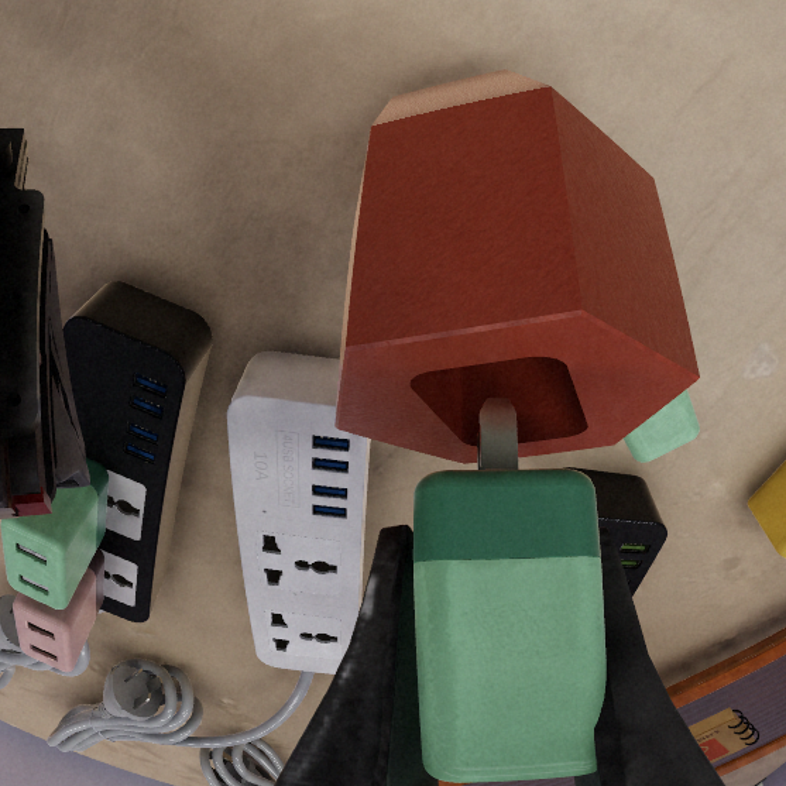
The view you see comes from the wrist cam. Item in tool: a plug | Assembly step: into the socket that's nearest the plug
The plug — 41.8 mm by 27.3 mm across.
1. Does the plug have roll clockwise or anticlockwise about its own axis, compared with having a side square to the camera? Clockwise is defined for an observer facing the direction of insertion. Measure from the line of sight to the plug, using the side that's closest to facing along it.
Clockwise

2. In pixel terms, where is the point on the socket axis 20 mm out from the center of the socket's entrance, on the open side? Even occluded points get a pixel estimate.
(513, 509)

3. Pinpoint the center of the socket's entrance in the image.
(507, 409)

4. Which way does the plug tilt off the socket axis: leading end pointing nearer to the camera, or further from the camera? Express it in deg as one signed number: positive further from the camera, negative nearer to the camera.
-1

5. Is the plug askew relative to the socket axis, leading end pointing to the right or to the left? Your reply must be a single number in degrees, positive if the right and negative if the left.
1

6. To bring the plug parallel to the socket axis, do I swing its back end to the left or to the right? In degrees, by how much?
Right, 1°

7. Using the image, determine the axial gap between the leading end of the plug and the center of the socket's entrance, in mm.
2.9 mm

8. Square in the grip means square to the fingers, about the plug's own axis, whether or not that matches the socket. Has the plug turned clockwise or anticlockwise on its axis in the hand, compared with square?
Clockwise

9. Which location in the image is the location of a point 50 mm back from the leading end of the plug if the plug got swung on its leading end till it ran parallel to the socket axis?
(510, 691)

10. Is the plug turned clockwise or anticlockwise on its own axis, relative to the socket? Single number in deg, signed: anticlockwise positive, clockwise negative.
-18

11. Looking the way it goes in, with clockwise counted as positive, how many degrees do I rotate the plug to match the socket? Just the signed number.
-18

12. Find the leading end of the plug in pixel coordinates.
(495, 411)

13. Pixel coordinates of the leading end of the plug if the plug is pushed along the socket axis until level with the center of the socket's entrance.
(494, 397)

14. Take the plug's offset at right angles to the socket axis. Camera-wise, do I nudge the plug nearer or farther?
farther

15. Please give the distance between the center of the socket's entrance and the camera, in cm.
12.2 cm
